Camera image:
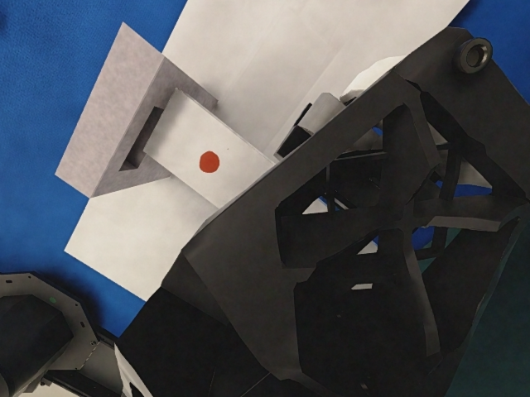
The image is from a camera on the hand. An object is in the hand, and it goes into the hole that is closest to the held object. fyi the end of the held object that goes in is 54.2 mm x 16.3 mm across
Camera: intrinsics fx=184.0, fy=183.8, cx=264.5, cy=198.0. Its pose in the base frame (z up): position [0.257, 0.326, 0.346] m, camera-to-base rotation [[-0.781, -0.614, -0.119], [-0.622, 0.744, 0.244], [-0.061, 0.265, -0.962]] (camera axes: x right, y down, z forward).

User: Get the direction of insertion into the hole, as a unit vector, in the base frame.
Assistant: [1.00, 0.00, 0.00]

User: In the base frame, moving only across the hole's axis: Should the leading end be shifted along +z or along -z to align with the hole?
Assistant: +z

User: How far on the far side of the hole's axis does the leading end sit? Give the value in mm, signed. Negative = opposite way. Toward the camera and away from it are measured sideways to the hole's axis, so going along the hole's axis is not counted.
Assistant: -3.1

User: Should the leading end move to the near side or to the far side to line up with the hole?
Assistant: Far side

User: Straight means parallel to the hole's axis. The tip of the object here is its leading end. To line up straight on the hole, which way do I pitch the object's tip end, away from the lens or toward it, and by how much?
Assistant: Toward the lens, 4°

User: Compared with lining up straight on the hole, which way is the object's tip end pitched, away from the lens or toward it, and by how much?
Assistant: Away from the lens, 4°

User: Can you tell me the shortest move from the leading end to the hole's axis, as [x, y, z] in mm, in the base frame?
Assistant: [0.0, 21.3, 3.9]

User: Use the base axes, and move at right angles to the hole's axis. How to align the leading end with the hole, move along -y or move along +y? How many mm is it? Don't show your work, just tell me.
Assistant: +y, 21.3 mm

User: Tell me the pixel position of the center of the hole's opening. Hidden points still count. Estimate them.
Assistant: (145, 141)

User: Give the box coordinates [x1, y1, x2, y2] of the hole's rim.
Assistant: [118, 106, 170, 171]

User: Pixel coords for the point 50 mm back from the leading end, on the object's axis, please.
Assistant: (216, 162)

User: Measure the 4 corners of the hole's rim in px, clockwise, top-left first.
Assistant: (154, 106), (170, 111), (137, 168), (118, 171)

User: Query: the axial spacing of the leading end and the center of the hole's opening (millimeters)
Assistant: 4.0 mm

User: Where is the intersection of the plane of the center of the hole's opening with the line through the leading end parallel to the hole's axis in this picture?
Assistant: (161, 118)

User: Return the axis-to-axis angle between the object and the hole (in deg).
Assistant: 4°
